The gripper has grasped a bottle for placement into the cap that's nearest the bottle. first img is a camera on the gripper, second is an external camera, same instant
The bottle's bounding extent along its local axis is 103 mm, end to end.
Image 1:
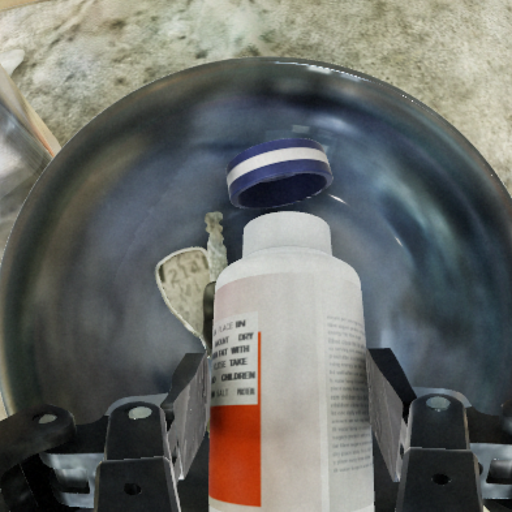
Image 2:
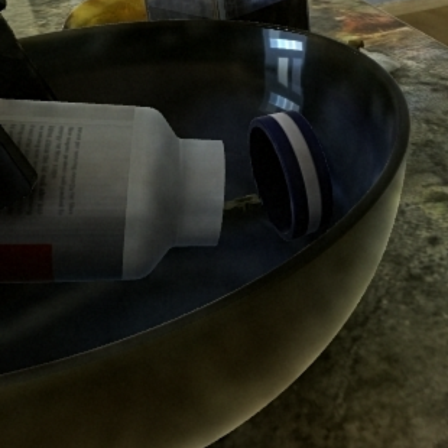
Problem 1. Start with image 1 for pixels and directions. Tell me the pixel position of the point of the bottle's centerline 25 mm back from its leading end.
[288, 298]
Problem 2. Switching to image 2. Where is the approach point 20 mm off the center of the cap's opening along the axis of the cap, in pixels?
[206, 199]
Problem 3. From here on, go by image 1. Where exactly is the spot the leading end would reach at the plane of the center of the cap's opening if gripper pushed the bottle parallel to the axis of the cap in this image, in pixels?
[277, 192]
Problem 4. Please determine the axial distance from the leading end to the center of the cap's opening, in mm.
16
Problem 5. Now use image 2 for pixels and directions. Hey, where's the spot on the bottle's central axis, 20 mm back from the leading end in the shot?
[148, 191]
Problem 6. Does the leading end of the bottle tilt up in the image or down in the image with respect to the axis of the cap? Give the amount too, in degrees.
18° down
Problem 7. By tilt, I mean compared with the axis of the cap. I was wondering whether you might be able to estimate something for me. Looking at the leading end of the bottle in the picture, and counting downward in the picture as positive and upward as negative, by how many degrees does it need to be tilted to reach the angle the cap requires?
-18°
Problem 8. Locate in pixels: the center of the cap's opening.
[269, 180]
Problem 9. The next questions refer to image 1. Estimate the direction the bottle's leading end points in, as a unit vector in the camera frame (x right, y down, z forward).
[-0.01, -0.85, 0.53]
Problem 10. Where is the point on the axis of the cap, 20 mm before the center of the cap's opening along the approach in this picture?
[294, 242]
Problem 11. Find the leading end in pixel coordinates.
[286, 233]
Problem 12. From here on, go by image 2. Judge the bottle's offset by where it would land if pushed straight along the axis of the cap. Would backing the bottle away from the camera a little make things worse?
Yes
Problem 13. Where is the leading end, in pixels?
[218, 192]
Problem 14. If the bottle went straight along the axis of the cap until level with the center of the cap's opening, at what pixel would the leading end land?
[267, 177]
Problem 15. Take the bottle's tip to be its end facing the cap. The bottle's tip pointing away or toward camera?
toward
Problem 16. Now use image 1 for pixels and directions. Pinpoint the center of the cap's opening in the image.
[282, 191]
